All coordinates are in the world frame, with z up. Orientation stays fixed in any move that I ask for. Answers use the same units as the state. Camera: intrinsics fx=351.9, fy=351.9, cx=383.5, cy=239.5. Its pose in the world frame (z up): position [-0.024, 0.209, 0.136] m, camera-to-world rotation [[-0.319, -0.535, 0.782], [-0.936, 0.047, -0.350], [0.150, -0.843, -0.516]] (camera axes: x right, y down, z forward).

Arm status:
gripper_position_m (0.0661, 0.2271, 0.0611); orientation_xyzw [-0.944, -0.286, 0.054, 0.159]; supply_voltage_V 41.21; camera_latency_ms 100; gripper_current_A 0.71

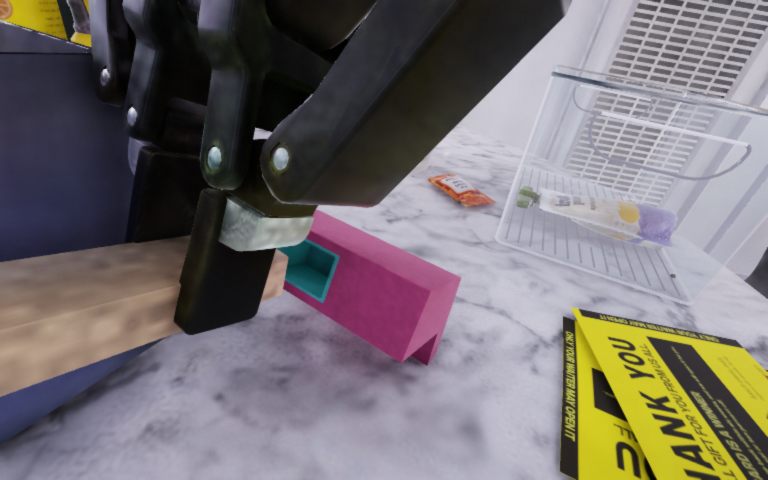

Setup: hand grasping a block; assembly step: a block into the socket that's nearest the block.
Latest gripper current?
0.71 A
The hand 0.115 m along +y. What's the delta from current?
(0.0000, 0.1150, 0.0000)
